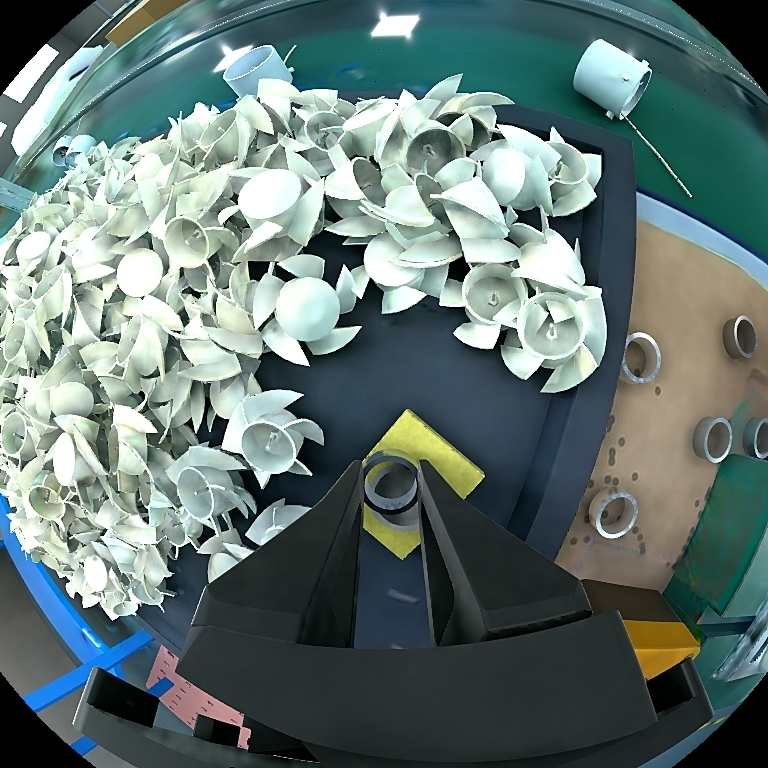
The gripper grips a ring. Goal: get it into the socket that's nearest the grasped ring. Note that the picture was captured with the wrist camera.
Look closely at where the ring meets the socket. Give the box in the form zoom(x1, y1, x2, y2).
zoom(300, 330, 510, 540)
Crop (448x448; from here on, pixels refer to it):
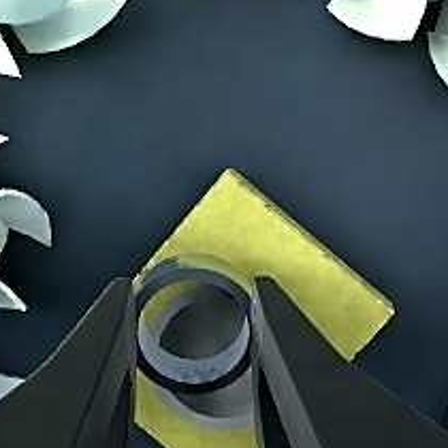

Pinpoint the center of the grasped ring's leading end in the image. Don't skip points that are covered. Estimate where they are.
(194, 313)

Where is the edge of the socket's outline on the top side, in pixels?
(221, 297)

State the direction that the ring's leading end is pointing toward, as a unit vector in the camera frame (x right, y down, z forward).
[0.04, -0.04, 1.00]

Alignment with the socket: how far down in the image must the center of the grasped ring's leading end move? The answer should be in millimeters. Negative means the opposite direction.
10.3

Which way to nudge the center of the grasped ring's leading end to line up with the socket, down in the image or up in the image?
down

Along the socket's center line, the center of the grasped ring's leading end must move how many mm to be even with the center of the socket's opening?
4.3 mm

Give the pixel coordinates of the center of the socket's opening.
(220, 359)

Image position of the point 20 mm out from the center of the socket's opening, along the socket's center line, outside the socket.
(200, 394)

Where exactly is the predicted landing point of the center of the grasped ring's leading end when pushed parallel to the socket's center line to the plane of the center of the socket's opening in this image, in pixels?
(199, 307)

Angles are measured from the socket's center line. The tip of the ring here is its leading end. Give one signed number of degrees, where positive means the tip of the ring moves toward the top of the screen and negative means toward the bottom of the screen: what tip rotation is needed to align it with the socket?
-4

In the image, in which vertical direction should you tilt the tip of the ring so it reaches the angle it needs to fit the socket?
Down

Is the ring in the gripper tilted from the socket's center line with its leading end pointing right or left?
left

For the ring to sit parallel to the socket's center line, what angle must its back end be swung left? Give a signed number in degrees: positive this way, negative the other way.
10
